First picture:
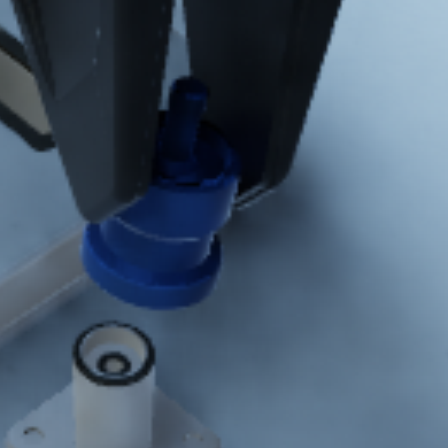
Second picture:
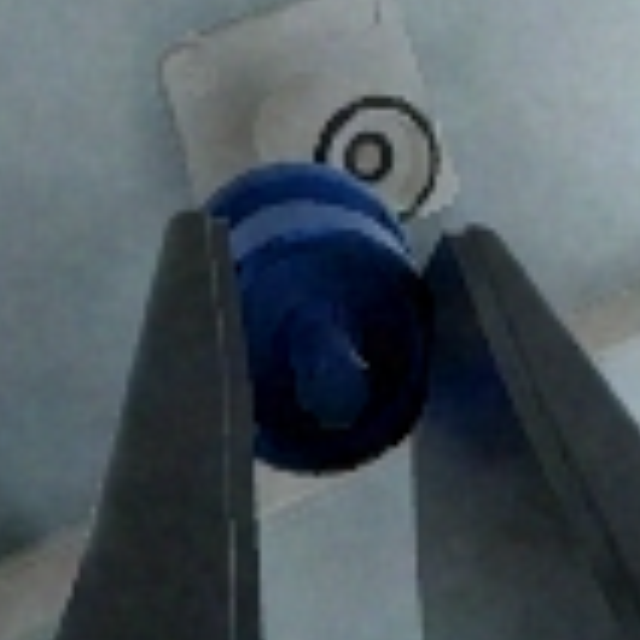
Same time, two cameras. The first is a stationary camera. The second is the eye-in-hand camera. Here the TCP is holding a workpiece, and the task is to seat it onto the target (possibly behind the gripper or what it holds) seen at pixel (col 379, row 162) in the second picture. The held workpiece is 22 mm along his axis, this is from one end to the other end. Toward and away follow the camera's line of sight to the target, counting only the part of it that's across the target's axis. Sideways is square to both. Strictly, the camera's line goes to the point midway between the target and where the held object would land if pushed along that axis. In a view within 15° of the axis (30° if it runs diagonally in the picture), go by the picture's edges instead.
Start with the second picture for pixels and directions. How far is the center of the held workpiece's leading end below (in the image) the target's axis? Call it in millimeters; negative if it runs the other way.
+8.8
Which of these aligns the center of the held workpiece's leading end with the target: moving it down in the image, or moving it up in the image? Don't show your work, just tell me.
up
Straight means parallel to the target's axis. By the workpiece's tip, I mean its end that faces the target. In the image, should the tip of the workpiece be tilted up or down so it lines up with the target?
down
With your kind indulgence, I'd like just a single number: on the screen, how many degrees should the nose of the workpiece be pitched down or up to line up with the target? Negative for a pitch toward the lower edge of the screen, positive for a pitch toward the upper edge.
-8°
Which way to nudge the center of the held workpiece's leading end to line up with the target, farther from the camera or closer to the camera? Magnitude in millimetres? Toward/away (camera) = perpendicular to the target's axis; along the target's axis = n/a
farther, 2.5 mm
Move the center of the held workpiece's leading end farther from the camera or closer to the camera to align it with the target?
farther
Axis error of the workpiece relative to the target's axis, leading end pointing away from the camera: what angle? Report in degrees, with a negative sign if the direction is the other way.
+7
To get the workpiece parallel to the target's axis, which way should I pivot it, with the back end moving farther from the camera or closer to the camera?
farther
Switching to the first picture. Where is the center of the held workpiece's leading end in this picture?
[149, 265]
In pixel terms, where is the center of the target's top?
[114, 351]
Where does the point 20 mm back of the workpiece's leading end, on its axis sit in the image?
[186, 105]
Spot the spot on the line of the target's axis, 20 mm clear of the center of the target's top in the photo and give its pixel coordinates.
[117, 209]
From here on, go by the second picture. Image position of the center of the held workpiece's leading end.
[292, 280]
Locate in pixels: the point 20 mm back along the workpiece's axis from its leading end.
[332, 381]
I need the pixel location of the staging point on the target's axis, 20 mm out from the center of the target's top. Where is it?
[492, 217]
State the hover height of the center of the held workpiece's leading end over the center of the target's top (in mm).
3.8 mm
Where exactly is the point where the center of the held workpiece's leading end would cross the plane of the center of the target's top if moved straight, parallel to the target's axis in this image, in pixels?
[275, 268]
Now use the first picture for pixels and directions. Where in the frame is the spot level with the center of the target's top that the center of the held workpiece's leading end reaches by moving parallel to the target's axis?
[148, 290]
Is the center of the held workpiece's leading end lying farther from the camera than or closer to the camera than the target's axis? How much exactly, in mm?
farther, 8.6 mm
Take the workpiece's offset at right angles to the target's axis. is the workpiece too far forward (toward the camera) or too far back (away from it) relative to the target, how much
too far back, 8.6 mm
